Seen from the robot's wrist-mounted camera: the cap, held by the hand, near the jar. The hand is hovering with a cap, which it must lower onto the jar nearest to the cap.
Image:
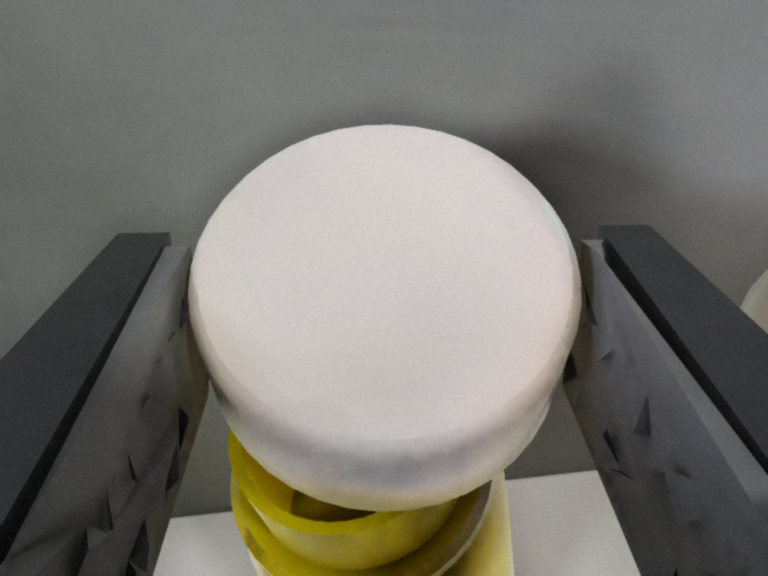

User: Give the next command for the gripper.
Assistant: Swing the cap's upper end 6.6 deg left and 8.6 deg farther from the camera, pivoting on its leading end. Shift the cap 7 mm left and 4 mm farther from the camera. Then slide it straight on.

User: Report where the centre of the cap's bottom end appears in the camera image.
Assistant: [384, 346]

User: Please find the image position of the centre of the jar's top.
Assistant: [341, 420]

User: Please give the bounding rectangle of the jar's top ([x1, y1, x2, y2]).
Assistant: [228, 325, 457, 534]

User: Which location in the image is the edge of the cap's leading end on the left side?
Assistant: [217, 396]

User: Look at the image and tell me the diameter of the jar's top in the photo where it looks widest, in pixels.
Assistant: 236

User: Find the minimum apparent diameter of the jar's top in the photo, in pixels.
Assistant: 203

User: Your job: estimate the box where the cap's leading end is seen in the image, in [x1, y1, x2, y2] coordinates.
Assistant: [213, 211, 555, 515]

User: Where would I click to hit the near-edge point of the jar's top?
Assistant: [375, 527]

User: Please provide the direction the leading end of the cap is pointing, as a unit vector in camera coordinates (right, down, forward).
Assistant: [0.00, 0.53, 0.85]

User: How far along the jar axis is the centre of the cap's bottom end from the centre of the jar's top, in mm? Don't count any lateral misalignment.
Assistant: 16 mm

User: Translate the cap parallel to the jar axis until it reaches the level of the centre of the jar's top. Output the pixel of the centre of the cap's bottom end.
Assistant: [408, 428]

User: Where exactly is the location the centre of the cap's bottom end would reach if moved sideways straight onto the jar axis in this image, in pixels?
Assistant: [307, 339]

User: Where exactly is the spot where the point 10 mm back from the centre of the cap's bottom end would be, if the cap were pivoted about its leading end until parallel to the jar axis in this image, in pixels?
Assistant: [366, 279]

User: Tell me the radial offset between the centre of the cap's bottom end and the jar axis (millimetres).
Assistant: 8
